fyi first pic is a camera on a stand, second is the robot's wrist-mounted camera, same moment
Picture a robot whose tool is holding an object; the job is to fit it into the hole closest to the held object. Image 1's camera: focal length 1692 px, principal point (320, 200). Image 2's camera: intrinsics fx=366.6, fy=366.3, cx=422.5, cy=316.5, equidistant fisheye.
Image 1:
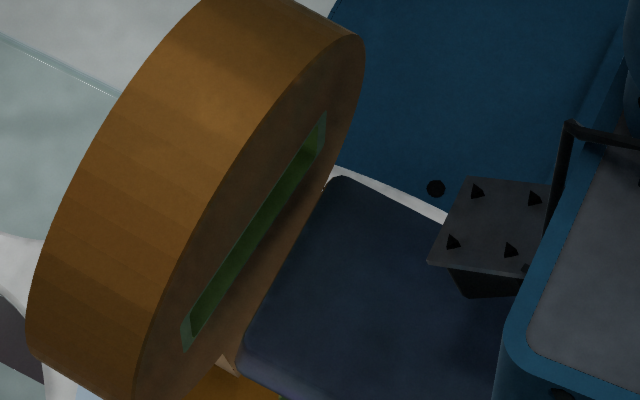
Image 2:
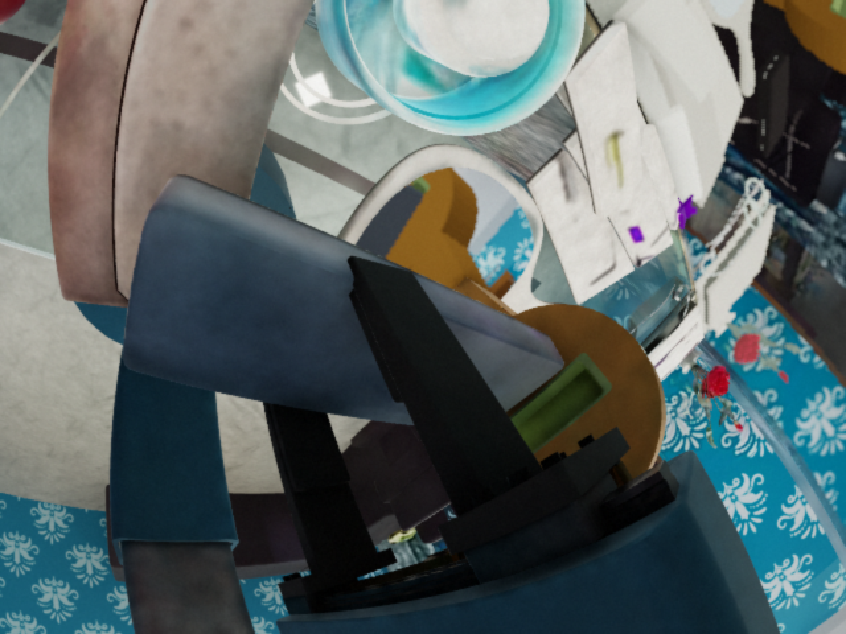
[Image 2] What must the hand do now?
Swing the object's rear end 7 degrees towards the camera, pivoting on its leading end. Roll it 6 degrees counterclockwise, as seen from its rear end. Shift the object 13 mm down in the image and 17 mm towards the camera. Then guide it straight in.
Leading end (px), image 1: (281, 267)
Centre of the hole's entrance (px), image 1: (255, 230)
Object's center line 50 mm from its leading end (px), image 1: (436, 347)
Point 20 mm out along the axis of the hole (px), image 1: (317, 266)
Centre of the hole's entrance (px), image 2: (543, 416)
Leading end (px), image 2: (514, 386)
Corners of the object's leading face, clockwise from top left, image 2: (469, 402), (548, 336), (566, 366), (480, 431)
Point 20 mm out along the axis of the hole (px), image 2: (527, 415)
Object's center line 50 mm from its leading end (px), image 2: (447, 370)
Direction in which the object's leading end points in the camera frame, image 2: [0.74, 0.27, 0.61]
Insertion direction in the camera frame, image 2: [0.66, 0.26, 0.71]
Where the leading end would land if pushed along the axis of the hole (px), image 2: (520, 388)
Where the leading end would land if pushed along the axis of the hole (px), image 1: (259, 254)
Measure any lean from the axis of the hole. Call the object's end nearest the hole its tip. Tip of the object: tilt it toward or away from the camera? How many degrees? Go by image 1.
Away, 7°
